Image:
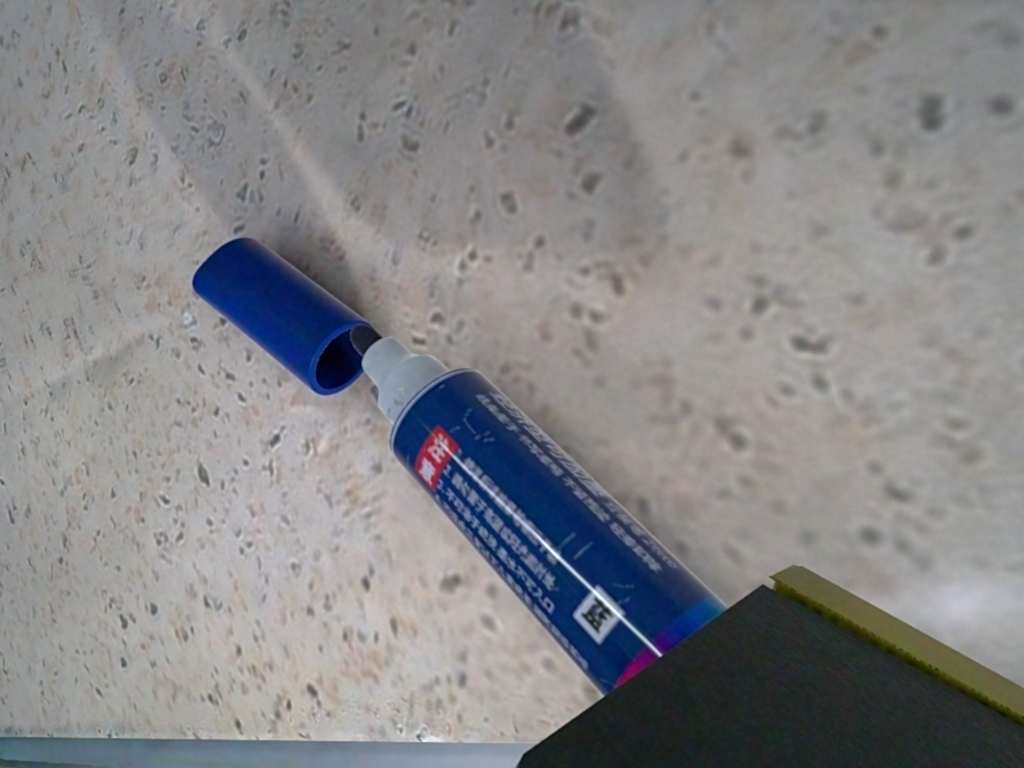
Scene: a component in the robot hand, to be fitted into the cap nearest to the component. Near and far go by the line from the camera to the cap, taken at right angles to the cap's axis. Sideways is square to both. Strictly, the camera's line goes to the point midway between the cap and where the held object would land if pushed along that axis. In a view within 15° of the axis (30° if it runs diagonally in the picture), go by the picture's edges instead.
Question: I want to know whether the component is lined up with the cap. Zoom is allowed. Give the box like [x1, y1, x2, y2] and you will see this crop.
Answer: [290, 180, 580, 470]
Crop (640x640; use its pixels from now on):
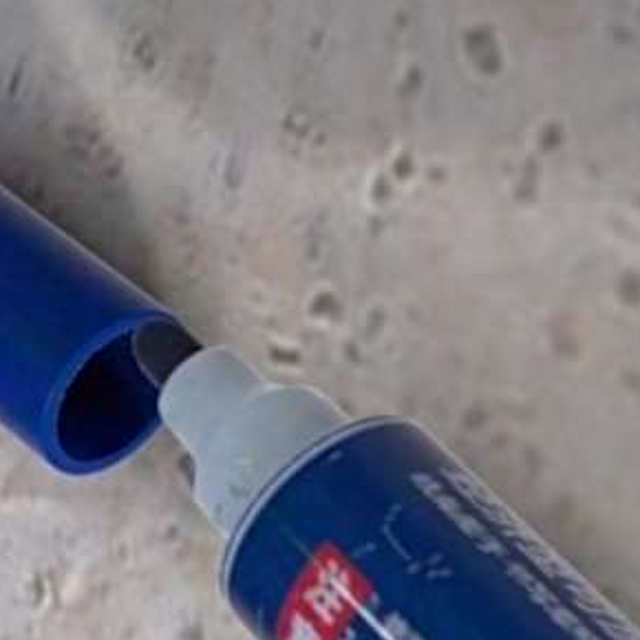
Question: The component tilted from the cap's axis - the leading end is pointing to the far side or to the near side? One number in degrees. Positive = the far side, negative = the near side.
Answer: 4
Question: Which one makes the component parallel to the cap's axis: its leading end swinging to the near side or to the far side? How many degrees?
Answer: 4 degrees to the near side
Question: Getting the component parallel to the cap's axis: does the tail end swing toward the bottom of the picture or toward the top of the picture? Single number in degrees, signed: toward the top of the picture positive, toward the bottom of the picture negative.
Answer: 7
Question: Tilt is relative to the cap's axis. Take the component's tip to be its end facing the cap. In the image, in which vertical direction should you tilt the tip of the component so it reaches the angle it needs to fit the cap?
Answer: Down
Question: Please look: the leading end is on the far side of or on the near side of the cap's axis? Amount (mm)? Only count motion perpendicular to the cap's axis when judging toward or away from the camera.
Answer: 9 mm to the near side
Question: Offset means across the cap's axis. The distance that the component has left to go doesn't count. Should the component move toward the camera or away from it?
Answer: away
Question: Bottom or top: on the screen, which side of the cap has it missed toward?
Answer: top
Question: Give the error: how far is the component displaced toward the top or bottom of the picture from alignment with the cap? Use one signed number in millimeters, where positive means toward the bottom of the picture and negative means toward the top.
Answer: -5 mm
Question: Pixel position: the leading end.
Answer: (143, 327)
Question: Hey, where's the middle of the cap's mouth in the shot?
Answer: (119, 395)
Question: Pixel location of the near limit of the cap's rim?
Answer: (81, 367)
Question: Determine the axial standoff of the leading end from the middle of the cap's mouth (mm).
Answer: 4
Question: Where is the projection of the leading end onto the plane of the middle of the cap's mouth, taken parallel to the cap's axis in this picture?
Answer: (110, 302)
